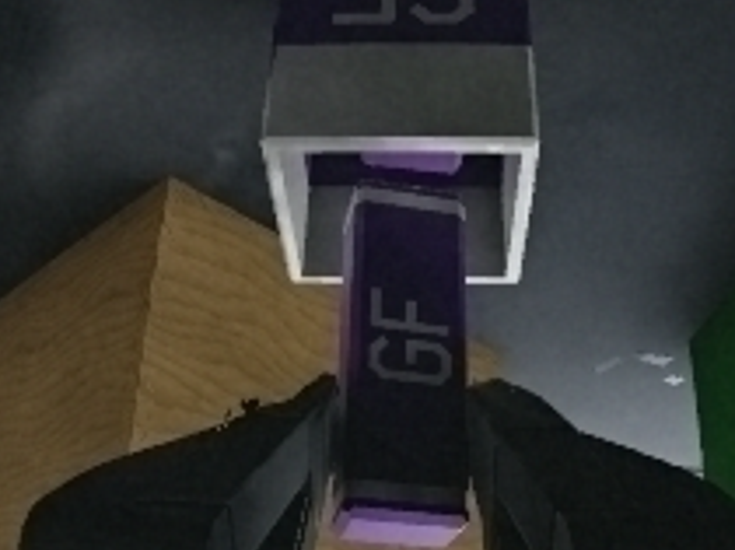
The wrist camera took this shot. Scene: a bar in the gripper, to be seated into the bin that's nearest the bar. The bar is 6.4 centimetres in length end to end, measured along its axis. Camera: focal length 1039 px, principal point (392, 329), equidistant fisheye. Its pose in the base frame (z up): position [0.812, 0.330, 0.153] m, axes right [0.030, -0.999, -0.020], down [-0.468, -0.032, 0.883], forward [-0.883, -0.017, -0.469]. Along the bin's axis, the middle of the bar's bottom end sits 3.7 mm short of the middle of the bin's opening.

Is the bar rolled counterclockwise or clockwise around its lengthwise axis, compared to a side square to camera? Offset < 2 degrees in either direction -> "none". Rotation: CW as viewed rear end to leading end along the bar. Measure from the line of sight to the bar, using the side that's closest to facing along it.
clockwise
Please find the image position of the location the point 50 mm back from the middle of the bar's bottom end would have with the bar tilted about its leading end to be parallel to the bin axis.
(399, 455)
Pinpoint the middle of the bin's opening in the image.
(401, 220)
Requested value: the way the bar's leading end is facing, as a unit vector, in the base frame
[-0.03, 0.00, -1.00]
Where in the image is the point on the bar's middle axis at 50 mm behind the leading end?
(400, 451)
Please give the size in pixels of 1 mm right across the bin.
5.1
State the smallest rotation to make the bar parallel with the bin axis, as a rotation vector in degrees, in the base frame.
[0, -2, 0]
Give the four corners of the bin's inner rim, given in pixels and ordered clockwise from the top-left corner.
(277, 152), (522, 152), (506, 278), (301, 277)
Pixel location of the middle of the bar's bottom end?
(403, 201)
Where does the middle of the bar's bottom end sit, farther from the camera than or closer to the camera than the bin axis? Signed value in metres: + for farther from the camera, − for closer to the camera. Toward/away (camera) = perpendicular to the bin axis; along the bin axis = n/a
-0.0116
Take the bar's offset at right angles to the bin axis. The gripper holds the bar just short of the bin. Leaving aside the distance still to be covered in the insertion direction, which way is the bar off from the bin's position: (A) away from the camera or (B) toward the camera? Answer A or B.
B
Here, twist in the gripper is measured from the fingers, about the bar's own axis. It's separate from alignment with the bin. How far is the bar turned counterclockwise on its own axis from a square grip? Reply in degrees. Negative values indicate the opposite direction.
-14
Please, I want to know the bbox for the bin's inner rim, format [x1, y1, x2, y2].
[277, 152, 522, 278]
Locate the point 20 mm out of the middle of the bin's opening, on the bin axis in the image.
(400, 309)
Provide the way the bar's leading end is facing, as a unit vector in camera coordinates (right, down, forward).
[0.02, -0.87, 0.50]
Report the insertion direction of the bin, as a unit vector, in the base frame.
[0.00, 0.00, -1.00]
